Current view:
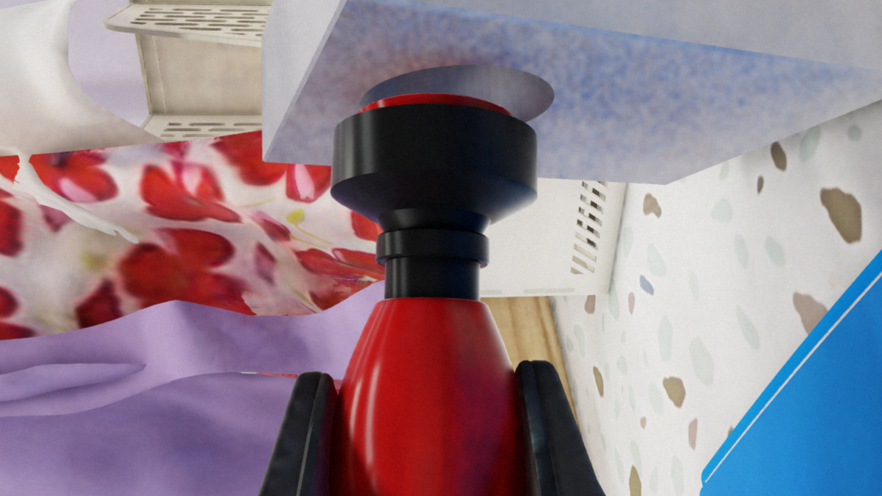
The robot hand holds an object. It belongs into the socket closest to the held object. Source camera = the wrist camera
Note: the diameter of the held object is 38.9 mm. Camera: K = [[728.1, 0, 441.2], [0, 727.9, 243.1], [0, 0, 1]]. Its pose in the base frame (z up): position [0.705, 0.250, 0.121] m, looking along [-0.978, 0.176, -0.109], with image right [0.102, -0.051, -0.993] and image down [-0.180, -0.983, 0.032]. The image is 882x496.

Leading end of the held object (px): (435, 122)
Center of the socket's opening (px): (456, 105)
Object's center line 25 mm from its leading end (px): (432, 249)
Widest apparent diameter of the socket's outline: 195 px
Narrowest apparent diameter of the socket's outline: 71 px
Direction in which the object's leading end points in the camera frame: [0.02, -0.98, 0.18]
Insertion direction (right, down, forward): [-0.05, -0.98, 0.18]
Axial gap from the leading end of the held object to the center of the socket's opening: 6.4 mm
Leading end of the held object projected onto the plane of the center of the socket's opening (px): (433, 90)
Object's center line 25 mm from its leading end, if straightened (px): (442, 249)
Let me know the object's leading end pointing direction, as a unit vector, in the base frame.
[0.00, 1.00, -0.07]
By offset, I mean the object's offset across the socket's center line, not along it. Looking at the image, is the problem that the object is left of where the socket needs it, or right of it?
It's left of it.
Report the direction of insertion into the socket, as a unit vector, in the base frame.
[0.00, 1.00, 0.00]
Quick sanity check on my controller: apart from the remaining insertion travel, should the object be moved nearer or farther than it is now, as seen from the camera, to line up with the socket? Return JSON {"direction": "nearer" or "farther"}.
{"direction": "farther"}
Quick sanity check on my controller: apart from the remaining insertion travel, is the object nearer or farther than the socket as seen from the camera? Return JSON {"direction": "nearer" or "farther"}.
{"direction": "nearer"}
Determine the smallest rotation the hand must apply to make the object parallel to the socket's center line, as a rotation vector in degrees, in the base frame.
[4, 0, 0]
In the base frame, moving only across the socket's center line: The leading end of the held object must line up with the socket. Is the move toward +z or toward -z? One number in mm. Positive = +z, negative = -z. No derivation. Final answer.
-5.5
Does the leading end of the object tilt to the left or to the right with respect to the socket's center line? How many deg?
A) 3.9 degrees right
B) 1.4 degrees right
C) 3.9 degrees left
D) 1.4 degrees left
A
